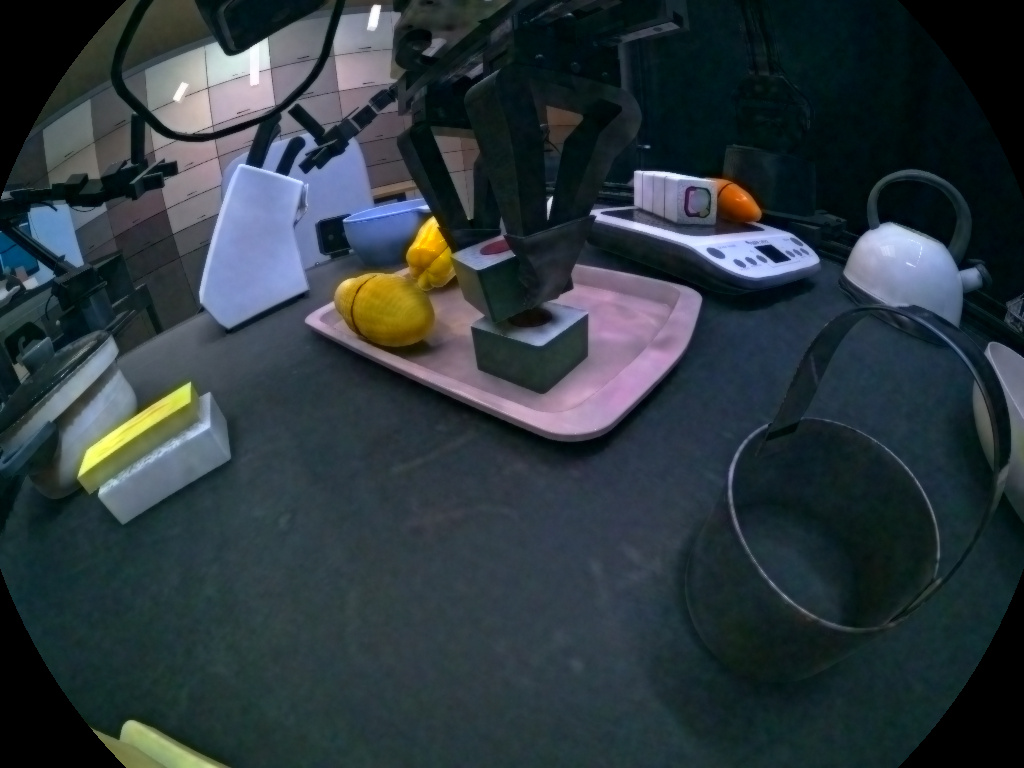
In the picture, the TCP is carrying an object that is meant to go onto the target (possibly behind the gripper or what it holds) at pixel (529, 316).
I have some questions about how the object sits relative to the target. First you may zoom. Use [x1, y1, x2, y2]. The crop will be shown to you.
[360, 170, 600, 410]
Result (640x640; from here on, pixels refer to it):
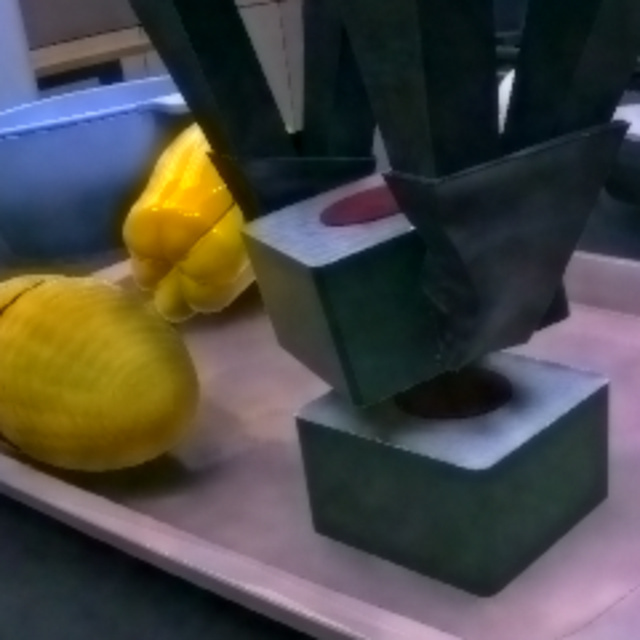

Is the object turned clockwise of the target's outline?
Yes.

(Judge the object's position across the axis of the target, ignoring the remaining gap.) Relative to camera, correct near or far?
Near

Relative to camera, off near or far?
Far

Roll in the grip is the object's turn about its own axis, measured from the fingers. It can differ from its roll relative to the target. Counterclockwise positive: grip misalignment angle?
-7°

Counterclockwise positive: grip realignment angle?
+7°

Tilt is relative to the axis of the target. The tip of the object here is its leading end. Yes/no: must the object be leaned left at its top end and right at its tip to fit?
no

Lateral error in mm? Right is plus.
-4.9 mm

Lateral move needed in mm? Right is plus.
4.9 mm
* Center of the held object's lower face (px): [416, 331]
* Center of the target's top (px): [453, 389]
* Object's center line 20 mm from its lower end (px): [382, 212]
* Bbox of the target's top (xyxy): [285, 331, 616, 469]
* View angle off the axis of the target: 66 degrees
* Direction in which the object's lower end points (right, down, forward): [0.25, 0.78, 0.57]
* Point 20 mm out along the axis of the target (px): [443, 266]
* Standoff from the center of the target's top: 7.7 mm
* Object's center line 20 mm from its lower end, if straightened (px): [404, 208]
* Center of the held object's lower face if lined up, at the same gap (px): [449, 343]
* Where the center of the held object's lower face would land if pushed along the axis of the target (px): [420, 375]
